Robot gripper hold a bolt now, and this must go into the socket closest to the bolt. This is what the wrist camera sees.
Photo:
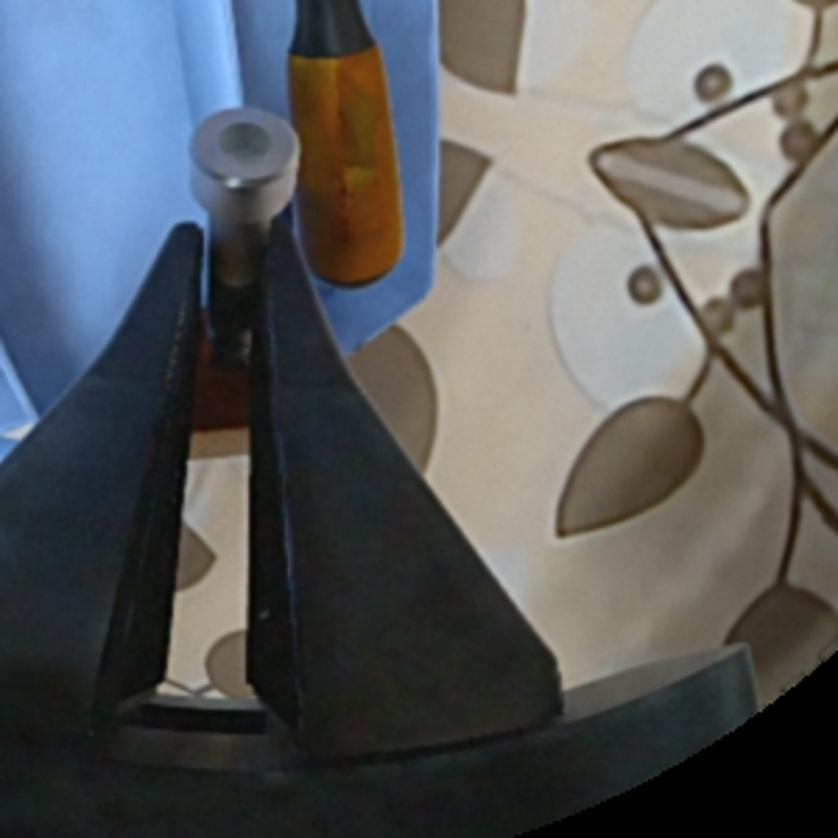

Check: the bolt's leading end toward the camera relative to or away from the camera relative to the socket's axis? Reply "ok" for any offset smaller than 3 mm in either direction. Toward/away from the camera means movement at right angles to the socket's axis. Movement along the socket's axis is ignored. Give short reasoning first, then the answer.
Leading end at [230, 340], socket at [228, 351]
Gap along the axis ≈ 10.2 mm
Pushed straight in, it lands at [228, 359]
Its miss has a component of 8.1 px toward the camera
Scale that way ≈ 4.32 px/mm
Offset = 8.1 / 4.32 = 1.9 mm
=> ok

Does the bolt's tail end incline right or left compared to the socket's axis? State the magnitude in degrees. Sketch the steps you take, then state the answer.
Leading end at [230, 340]
50 mm back along its center line: [242, 172]
If it were straight, that would be at [244, 181]
The difference has a component of 2.5 px left
At about 7.81 px/mm, that's 2.5 / 7.81 = 0.3 mm
Its tail end leans asin(0.3 / 50) = 0° that way
=> 0°
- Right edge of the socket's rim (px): [253, 353]
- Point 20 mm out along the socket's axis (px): [232, 309]
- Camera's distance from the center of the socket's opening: 13.4 cm
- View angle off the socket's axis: 23°
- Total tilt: 2°
